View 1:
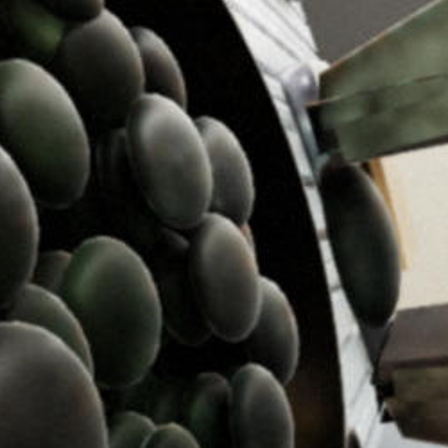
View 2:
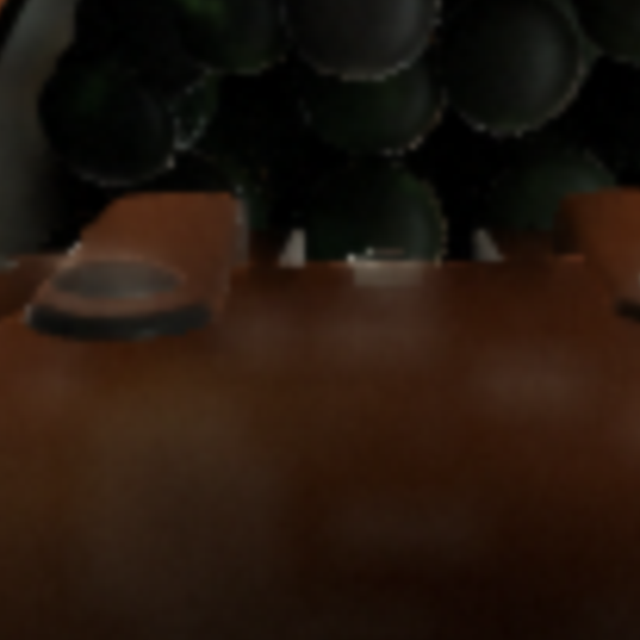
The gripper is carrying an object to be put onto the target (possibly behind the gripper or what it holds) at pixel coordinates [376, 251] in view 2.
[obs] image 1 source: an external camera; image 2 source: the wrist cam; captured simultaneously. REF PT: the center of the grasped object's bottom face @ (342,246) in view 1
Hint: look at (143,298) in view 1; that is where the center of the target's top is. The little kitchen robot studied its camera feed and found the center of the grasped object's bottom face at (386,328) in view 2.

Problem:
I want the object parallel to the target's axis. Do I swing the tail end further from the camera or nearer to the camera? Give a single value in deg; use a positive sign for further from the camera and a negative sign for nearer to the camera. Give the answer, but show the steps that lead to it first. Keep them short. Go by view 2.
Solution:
If it were straight, the object would be seen about 20° from end-on
It's seen about 21° from end-on
Its tail end leans 21 - 20 = 1° further from the camera, so its leading end points nearer to the camera
Answer: -1
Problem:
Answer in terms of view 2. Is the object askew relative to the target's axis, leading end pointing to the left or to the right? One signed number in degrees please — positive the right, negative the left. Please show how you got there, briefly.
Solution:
Leading end at (386,328)
10 mm back along its center line: (391,358)
If it were straight, that would be at (390,357)
The difference has a component of 0.9 px to the right
At about 8.65 px/mm, that's 0.9 / 8.65 = 0.1 mm
Its tail end leans asin(0.1 / 10) = 1° that way, so its leading end points to the left
Answer: -1
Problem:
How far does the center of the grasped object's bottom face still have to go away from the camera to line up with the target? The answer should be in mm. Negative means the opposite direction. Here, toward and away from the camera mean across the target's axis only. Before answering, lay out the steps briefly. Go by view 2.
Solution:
View 2: leading end at (386,328), target at (376,251)
View 1: leading end at (342,246), target at (143,298)
Let g be the gap along the axis, d the offset away from view 2's camera, and s the offset to the right in view 2
s ≈ 0.2 mm
In view 2 it looks 9.7 mm out along the axis: 0.3 g + 0.95 d = 9.7
In view 1 it looks 24.9 mm out along the axis: 0.89 g + 0.44 d - 0.14 s = 24.9
Solving: g = 27.2 mm, d = 1.6 mm
Answer: -1.6
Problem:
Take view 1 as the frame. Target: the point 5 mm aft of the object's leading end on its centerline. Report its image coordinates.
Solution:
(382,236)
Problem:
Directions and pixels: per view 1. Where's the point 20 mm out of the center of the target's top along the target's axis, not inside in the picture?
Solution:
(285,265)
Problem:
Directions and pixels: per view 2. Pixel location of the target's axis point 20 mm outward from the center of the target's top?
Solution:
(381,297)
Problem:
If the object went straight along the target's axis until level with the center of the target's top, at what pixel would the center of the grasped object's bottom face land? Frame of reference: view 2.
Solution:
(379,262)
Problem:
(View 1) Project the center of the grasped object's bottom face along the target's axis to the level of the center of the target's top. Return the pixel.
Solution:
(147,292)
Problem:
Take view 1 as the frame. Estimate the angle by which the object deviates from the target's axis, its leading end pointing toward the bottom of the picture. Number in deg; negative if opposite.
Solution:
1
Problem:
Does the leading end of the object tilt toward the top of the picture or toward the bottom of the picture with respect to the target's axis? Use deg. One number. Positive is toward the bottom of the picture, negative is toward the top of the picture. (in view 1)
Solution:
1
